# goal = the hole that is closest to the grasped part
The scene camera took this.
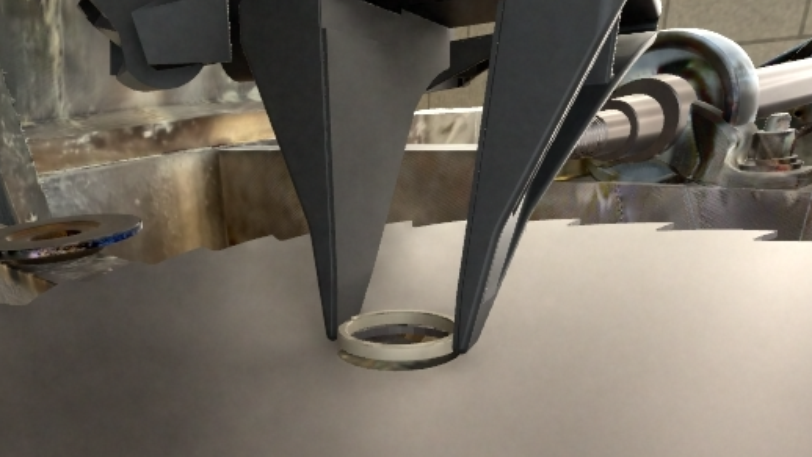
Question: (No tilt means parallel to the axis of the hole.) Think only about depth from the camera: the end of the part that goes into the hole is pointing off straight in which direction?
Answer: Toward the camera

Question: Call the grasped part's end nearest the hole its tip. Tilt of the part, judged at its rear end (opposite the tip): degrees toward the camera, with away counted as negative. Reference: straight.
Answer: -2°

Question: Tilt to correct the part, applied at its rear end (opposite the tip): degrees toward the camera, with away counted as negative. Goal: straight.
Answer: 2°
